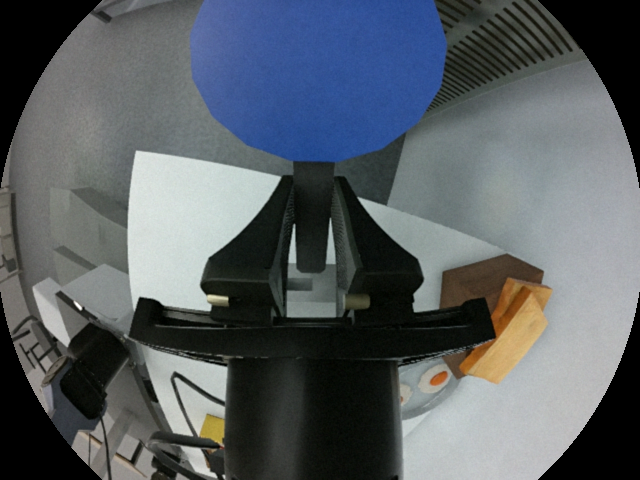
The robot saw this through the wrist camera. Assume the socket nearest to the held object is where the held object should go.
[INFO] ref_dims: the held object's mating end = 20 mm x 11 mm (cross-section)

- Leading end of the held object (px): (310,270)
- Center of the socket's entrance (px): (299,284)
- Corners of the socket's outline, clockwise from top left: (286,277), (313,278), (313,291), (285,290)
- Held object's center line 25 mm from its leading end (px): (311,245)
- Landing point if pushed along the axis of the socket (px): (310,282)
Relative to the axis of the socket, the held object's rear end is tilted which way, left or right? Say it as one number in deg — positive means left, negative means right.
+1
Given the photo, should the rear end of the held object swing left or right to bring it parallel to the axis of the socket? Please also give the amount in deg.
Right, 1°
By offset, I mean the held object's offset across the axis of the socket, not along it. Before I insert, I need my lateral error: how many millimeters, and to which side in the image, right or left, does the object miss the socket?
8 mm, right
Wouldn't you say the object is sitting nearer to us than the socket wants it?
No
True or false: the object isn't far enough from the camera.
False
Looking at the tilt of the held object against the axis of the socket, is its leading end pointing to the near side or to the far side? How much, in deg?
Near side, 4°
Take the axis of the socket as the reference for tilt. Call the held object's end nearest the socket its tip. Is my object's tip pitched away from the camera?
No.
